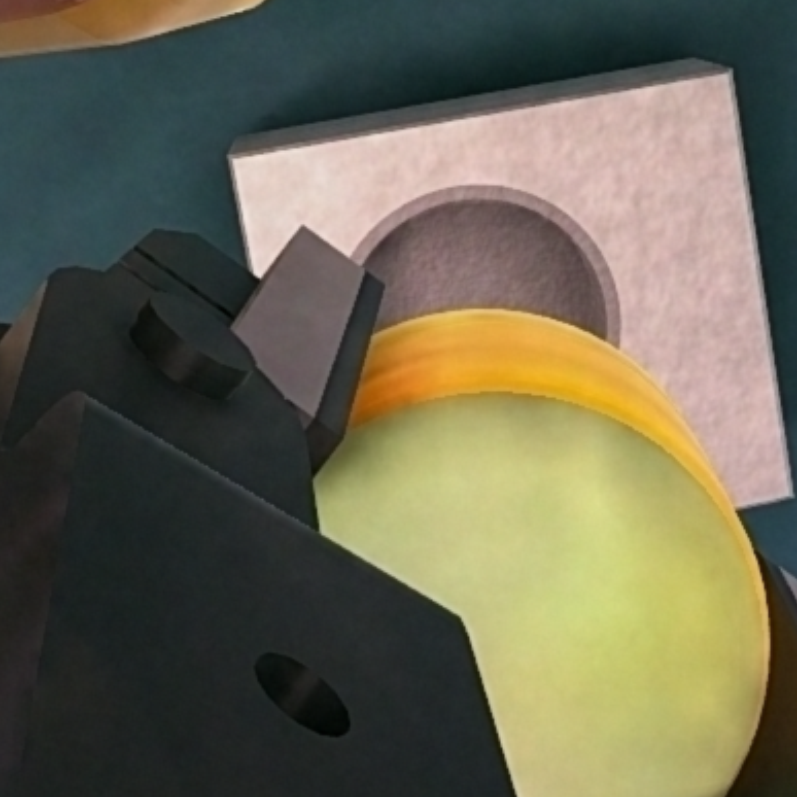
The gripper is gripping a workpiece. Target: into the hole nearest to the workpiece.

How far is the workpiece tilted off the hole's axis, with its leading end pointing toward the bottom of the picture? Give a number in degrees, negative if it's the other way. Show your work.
Leading end at (480, 542)
20 mm back along its center line: (490, 666)
If it were straight, that would be at (516, 671)
The difference has a component of 6.7 px toward the top of the picture
At about 17.45 px/mm, that's 6.7 / 17.45 = 0.4 mm
Its tail end leans asin(0.4 / 20) = 1° that way, so its leading end points toward the bottom of the picture
Answer: 1
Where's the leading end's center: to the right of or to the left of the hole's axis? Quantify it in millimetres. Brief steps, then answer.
Leading end at (480, 542), hole at (476, 330)
Gap along the axis ≈ 103.3 mm
Pushed straight in, it lands at (402, 260)
Its miss has a component of 74.1 px to the left
Scale that way ≈ 7.62 px/mm
Offset = 74.1 / 7.62 = 9.7 mm
Answer: 9.7 mm left
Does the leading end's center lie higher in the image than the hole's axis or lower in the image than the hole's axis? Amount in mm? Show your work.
Leading end at (480, 542), hole at (476, 330)
Gap along the axis ≈ 103.3 mm
Pushed straight in, it lands at (402, 260)
Its miss has a component of 71.7 px toward the top of the picture
Scale that way ≈ 7.49 px/mm
Offset = 71.7 / 7.49 = 9.6 mm
Answer: 9.6 mm higher
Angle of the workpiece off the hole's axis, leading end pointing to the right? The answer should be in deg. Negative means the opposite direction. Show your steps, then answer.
Leading end at (480, 542)
20 mm back along its center line: (490, 666)
If it were straight, that would be at (516, 671)
The difference has a component of 25.7 px to the left
At about 18.13 px/mm, that's 25.7 / 18.13 = 1.4 mm
Its tail end leans asin(1.4 / 20) = 4° that way, so its leading end points to the right
Answer: 4
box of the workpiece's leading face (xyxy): [239, 307, 714, 771]
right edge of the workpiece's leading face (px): (716, 534)
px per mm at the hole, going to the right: 7.5
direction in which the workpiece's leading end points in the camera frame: [-0.09, -0.08, 0.99]
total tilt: 4°
